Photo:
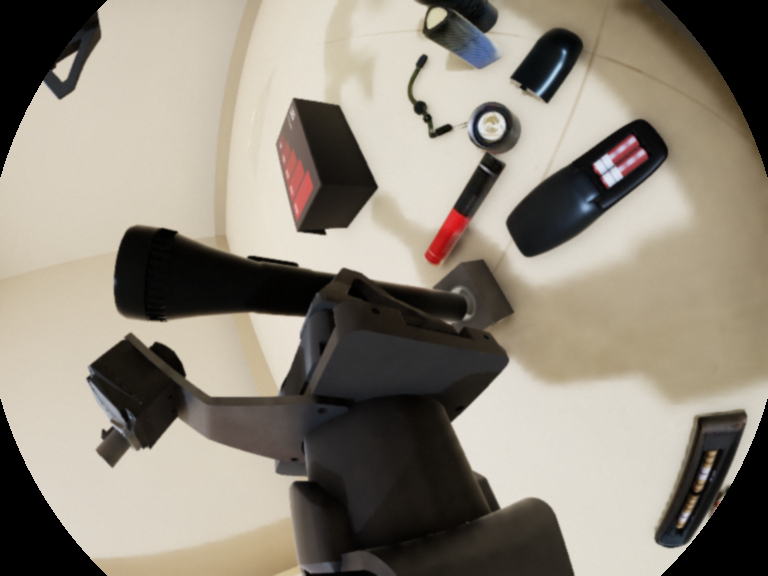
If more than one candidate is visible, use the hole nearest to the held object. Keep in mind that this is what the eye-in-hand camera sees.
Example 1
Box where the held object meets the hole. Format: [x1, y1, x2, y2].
[380, 250, 510, 380]
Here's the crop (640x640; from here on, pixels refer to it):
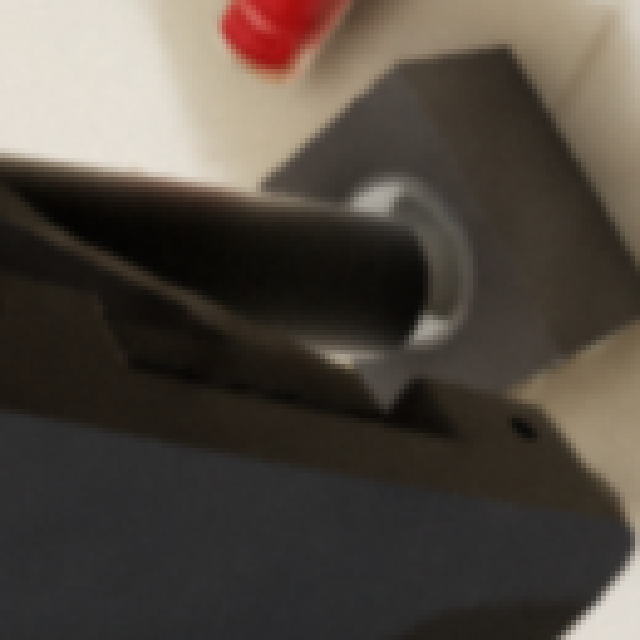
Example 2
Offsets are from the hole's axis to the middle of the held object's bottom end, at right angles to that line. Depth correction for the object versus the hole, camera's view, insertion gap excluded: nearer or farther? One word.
nearer
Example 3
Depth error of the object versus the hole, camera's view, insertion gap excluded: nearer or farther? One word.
farther
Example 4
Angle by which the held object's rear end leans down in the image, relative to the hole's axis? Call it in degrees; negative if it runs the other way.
-14
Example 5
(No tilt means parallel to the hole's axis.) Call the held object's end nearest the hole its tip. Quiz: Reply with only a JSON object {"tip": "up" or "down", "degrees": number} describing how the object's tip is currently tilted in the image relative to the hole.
{"tip": "down", "degrees": 14}
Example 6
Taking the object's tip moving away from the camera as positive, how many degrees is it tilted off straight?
6°
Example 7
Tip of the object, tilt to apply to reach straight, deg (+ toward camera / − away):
6°
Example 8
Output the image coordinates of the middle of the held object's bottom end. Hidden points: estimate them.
[370, 285]
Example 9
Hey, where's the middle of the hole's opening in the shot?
[398, 263]
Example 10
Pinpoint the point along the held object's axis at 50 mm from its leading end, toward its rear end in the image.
[185, 267]
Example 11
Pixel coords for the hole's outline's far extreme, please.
[342, 282]
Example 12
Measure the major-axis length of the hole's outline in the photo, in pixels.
159 px
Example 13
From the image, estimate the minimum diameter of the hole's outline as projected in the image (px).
123 px
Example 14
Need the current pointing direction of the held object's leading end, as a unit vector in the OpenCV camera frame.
[0.78, 0.11, 0.62]
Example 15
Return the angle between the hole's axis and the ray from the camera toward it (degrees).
39°
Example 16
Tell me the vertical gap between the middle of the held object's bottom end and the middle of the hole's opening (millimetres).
4 mm
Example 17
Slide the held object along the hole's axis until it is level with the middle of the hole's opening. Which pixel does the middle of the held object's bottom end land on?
[383, 281]
